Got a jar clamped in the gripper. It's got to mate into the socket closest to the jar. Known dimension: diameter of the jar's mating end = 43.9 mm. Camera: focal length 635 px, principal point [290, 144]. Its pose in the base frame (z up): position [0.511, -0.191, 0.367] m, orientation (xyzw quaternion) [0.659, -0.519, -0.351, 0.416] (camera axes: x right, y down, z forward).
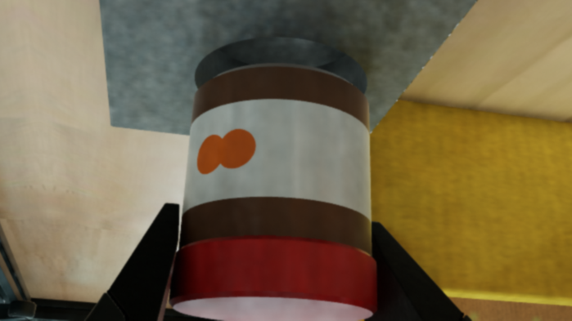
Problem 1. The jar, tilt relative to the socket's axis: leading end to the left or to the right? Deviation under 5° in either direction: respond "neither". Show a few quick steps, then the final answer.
Leading end at [281, 102]
50 mm back along its center line: [273, 303]
If it were straight, that would be at [273, 302]
The difference has a component of 0.4 px to the right
At about 4.5 px/mm, that's 0.4 / 4.5 = 0.1 mm
Its tail end leans asin(0.1 / 50) = 0° that way
=> neither

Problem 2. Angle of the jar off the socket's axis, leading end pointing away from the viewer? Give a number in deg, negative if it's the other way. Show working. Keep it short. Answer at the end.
If it were straight, the jar would be seen about 62° from end-on
It's seen about 64° from end-on
Its tail end leans 64 - 62 = 2° away from the viewer, so its leading end points toward the viewer
=> -2

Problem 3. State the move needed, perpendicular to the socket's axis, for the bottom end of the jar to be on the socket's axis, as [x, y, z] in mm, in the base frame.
[-2.9, -0.3, 0.0]

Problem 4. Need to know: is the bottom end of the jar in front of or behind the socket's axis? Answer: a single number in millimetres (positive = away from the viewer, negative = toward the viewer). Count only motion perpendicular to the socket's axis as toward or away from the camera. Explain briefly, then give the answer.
Leading end at [281, 102], socket at [280, 85]
Gap along the axis ≈ 6.5 mm
Pushed straight in, it lands at [282, 79]
Its miss has a component of 5.5 px toward the viewer
Scale that way ≈ 1.91 px/mm
Offset = 5.5 / 1.91 = 2.9 mm
=> -2.9

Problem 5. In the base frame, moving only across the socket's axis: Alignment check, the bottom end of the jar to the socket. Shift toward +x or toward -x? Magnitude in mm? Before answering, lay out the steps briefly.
Move to the right ≈ -0.3 mm, along [0.18, -0.98, 0.00]
Move away from the viewer ≈ 2.9 mm, along [-0.98, -0.18, 0.00]
x: -0.3 × 0.18 + 2.9 × -0.98 = -2.9 mm
=> -x, 2.9 mm

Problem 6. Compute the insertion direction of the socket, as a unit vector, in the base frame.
[0.00, 0.00, -1.00]
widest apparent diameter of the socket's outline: 173 px
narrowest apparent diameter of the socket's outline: 85 px
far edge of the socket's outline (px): [279, 122]
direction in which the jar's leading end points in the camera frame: [0.03, -0.93, 0.38]
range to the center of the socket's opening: 16.7 cm
